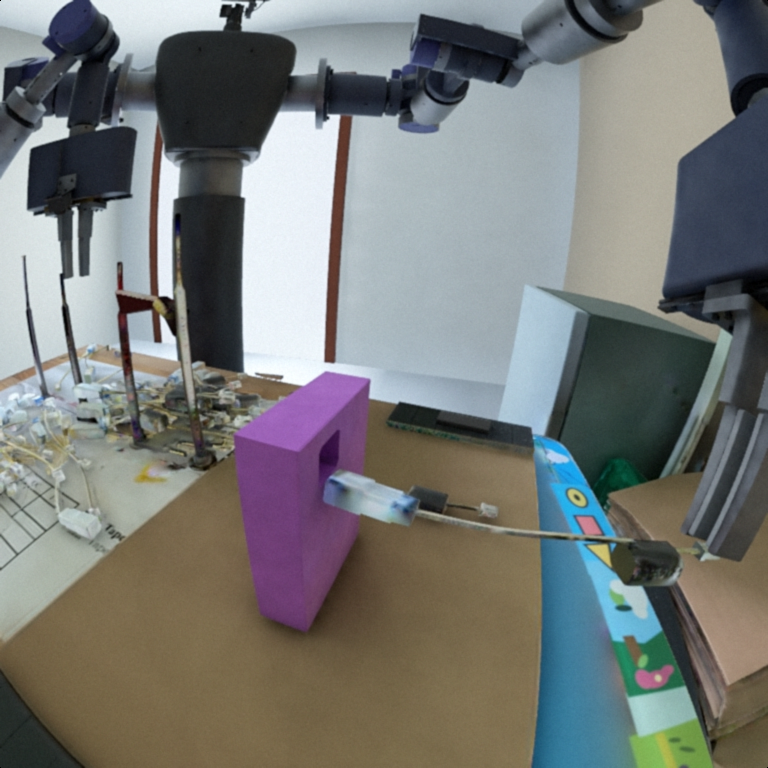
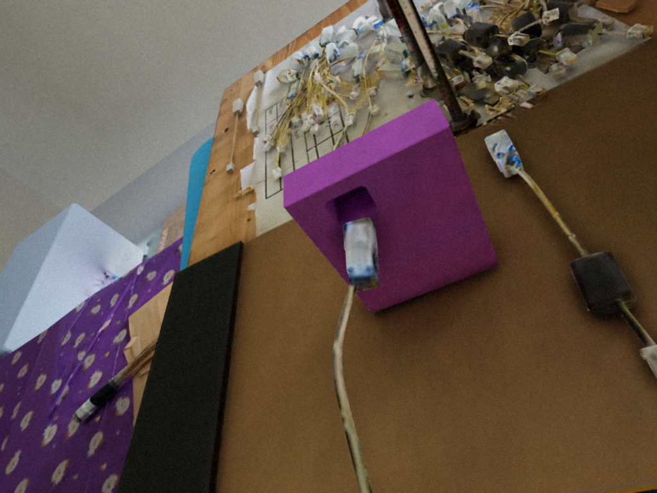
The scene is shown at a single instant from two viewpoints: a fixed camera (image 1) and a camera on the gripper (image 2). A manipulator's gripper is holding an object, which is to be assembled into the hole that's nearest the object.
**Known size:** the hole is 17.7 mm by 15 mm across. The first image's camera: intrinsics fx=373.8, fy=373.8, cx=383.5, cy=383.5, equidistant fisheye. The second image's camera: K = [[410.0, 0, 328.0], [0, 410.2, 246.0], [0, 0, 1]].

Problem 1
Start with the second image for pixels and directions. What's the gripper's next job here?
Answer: Swing the object's rear end 3° to the right and 3° nearer to the camera, pivoting on its leading end. Roll it 7° anticlockwise, as seen from its rear end. Shift the object 10 mm nearer to the camera. Then guide it straight in.
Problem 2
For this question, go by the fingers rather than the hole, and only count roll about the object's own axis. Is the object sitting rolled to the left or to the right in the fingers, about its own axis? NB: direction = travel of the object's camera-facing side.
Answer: Left
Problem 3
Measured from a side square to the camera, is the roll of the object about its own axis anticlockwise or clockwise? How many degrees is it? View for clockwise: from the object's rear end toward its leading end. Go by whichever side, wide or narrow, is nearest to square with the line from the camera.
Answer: 12° anticlockwise
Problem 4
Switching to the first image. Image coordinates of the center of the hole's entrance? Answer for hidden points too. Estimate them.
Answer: [329, 457]
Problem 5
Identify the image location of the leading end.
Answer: [331, 484]
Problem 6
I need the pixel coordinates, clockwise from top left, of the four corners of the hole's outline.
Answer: [340, 426], [338, 464], [318, 490], [319, 449]
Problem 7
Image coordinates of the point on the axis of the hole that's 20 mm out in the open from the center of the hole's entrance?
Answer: [389, 471]
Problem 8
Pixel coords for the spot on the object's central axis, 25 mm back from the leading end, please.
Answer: [402, 507]
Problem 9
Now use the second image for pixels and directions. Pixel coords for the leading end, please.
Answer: [359, 226]
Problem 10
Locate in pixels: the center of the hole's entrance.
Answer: [351, 207]
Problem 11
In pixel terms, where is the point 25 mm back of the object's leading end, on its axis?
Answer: [365, 275]
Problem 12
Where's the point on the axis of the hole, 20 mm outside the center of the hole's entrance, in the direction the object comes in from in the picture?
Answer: [358, 242]
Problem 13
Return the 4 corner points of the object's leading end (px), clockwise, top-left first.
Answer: [342, 222], [369, 214], [375, 229], [349, 236]
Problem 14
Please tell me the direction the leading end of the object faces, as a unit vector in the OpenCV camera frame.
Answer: [-0.04, -0.75, 0.66]
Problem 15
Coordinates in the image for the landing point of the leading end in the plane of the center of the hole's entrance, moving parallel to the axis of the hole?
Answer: [358, 223]
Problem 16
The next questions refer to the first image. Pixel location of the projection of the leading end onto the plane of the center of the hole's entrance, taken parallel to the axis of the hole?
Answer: [327, 483]
